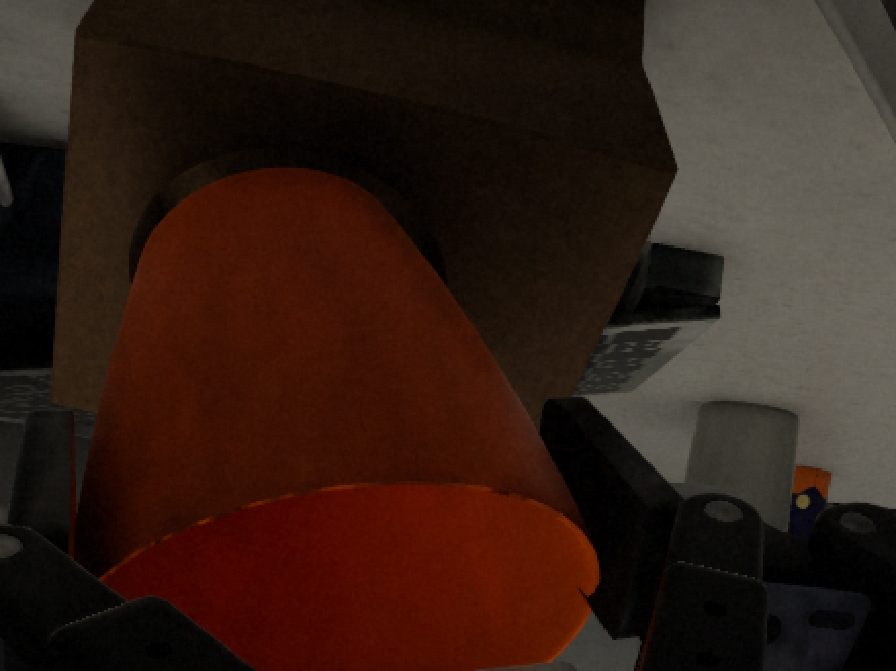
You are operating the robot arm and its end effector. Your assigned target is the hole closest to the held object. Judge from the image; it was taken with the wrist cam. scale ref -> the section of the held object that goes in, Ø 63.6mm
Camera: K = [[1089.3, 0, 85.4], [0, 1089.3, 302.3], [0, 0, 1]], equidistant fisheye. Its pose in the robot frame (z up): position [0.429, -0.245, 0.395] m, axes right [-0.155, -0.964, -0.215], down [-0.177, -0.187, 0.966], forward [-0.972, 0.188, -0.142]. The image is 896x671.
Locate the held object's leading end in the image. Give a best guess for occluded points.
(271, 272)
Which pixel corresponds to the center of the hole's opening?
(285, 287)
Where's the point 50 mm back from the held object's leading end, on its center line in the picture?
(309, 484)
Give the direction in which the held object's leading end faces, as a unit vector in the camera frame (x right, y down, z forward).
[0.00, -0.68, 0.73]
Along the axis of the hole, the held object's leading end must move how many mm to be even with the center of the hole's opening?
7.0 mm
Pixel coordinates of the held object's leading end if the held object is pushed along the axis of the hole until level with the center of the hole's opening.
(275, 250)
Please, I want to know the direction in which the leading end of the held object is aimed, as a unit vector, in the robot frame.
[-0.59, 0.27, -0.76]
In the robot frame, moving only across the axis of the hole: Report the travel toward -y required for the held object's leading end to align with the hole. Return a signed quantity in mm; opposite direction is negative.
+3.1
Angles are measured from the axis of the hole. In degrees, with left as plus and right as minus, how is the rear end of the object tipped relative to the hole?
-15.5°
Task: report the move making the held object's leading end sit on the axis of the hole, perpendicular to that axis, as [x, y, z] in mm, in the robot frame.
[-6.7, -3.1, 5.6]
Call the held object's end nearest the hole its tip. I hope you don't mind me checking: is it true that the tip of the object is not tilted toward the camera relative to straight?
No
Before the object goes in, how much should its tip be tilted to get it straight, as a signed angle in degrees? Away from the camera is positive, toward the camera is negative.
+1.7°
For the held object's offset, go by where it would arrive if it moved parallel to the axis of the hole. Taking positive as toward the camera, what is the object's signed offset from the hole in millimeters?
+8.6 mm
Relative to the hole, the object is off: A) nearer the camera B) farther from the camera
A
